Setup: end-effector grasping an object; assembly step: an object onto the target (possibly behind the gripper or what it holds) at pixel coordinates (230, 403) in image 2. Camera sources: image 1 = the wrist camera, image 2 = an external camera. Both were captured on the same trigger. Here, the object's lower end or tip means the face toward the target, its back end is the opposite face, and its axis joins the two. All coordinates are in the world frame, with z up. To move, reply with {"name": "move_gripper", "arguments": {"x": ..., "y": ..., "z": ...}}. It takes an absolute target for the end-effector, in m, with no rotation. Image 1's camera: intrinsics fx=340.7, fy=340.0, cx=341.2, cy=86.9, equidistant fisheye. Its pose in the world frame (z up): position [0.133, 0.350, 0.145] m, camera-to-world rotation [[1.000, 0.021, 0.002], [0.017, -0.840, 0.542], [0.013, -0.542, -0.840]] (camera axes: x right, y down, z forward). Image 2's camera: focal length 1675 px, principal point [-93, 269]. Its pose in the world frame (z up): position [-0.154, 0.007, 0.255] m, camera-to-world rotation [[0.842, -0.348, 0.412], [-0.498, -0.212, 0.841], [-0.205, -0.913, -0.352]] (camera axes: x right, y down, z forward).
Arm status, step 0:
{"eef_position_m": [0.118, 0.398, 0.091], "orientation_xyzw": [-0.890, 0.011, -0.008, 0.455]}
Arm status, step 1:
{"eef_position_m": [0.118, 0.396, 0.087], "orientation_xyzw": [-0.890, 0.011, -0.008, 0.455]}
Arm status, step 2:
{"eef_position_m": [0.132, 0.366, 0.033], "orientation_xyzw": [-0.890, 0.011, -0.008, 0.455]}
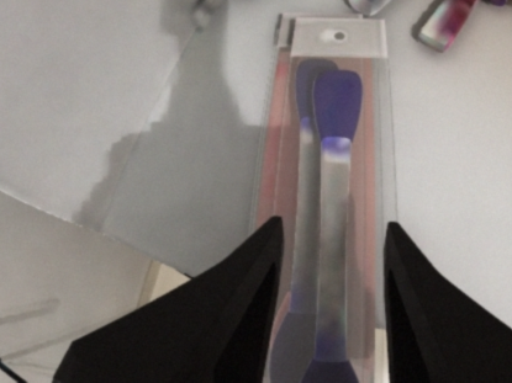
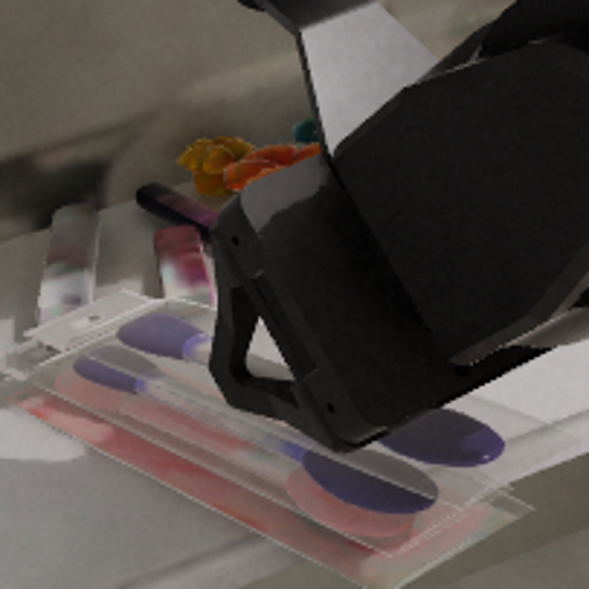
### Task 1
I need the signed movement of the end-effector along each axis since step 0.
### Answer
[0.014, -0.032, -0.058]
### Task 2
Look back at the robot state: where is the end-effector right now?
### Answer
[0.132, 0.366, 0.033]
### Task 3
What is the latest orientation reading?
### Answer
[-0.890, 0.011, -0.008, 0.455]
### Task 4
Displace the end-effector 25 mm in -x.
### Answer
{"name": "move_gripper", "arguments": {"x": 0.107, "y": 0.366, "z": 0.033}}
